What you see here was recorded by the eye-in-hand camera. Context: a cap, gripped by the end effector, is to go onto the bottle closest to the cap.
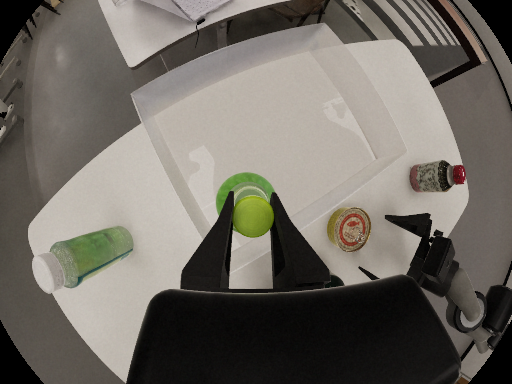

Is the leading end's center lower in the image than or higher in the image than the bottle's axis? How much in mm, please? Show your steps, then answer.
Leading end at (252, 215), bottle at (251, 205)
Gap along the axis ≈ 3.5 mm
Pushed straight on, it lands at (251, 214)
Its miss has a component of 9.6 px down in the image
Scale that way ≈ 1.3 px/mm
Offset = 9.6 / 1.3 = 7.4 mm
Answer: lower, 7.4 mm
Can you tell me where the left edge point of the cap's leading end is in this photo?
(232, 215)
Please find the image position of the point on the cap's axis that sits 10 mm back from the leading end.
(253, 217)
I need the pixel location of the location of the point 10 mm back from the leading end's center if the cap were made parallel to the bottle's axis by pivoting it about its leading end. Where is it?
(253, 216)
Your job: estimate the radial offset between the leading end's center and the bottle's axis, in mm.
7.3 mm
